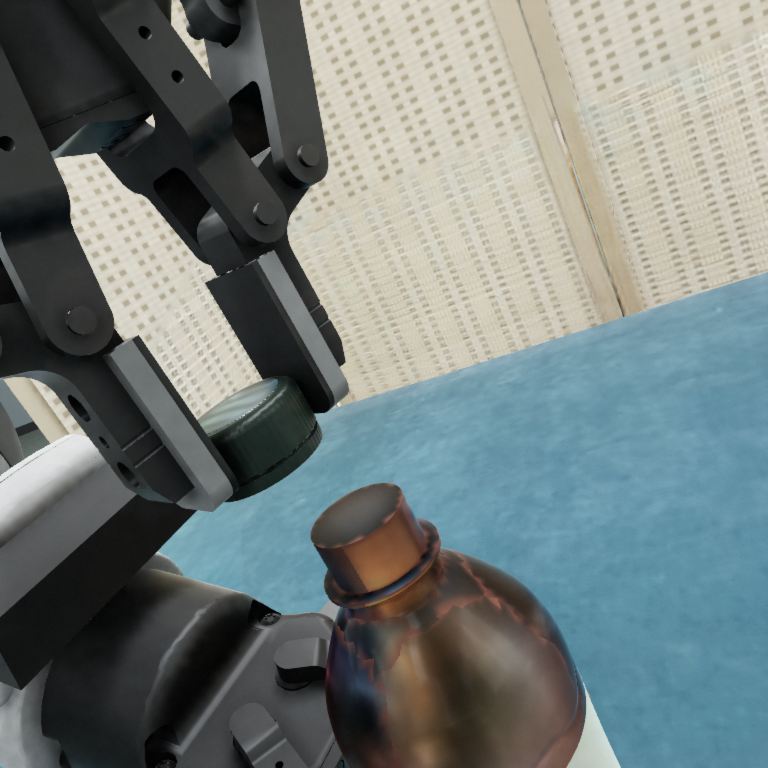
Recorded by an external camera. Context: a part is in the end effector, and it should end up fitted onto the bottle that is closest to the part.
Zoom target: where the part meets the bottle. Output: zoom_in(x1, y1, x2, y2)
zoom_in(180, 330, 540, 690)
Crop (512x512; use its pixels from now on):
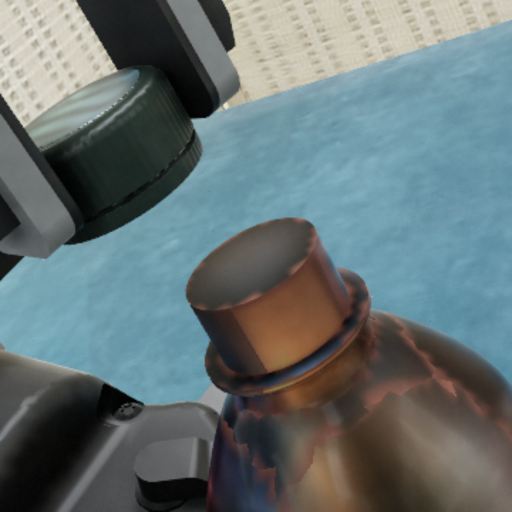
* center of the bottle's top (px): (250, 261)
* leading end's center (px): (127, 189)
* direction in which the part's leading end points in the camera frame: [0.46, 0.83, 0.30]
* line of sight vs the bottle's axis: 64°
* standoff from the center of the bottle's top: 23.5 mm
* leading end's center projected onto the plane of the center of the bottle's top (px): (193, 303)
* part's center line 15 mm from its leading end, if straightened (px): (81, 112)
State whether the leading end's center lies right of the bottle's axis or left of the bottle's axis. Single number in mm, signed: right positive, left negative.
-11.8
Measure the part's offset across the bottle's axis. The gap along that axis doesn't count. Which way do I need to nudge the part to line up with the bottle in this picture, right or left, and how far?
Right, 11.8 mm
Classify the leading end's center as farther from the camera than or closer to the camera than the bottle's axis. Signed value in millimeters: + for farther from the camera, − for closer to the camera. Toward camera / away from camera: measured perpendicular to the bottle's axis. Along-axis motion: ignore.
-2.5
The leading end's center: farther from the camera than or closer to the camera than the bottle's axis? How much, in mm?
closer, 2.5 mm
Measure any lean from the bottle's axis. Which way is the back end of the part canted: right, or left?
It's canted left.
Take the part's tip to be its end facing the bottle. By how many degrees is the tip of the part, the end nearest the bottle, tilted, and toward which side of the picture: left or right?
2° to the right
